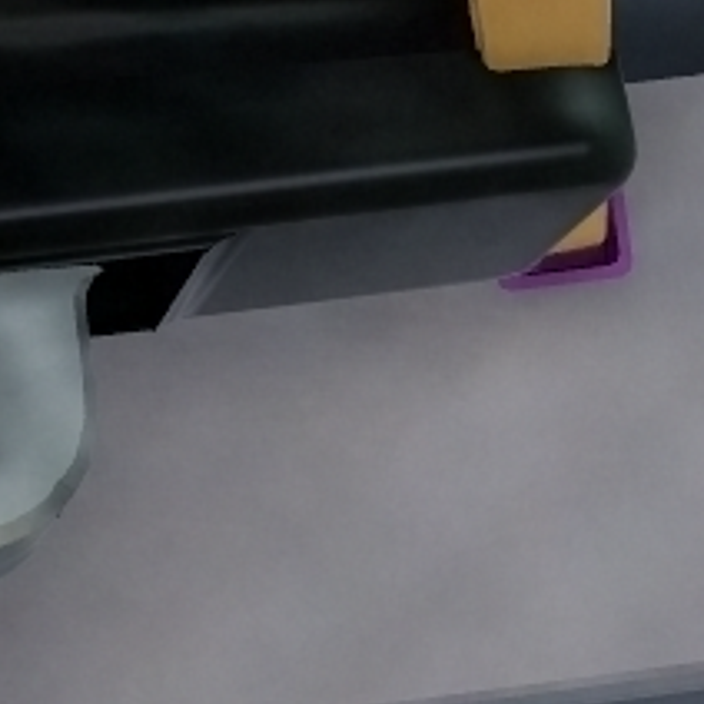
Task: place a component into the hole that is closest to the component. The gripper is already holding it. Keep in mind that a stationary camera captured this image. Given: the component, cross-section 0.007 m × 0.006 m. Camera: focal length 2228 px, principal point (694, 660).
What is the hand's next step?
Twist the component 5 degrees clockwise, as seen from its upper end. Then slide it straight in.

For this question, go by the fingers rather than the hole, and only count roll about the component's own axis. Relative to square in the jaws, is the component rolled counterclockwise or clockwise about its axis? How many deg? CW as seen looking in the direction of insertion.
0 degrees

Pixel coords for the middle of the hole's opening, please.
(555, 207)

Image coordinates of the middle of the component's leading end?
(550, 198)

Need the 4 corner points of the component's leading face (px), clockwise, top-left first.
(493, 155), (585, 136), (608, 241), (516, 260)

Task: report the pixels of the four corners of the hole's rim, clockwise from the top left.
(490, 150), (604, 136), (621, 264), (507, 278)

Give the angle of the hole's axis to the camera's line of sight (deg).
14

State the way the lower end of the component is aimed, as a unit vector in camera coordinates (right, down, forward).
[-0.04, 0.04, 1.00]

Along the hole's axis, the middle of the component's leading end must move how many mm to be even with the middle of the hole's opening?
Hard to tell when looking along the axis: about 0 to 12 mm. A look from the side would help.

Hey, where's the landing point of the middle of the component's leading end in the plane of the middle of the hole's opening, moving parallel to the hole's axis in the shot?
(551, 206)

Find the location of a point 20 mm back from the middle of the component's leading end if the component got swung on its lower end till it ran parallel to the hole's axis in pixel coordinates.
(539, 108)
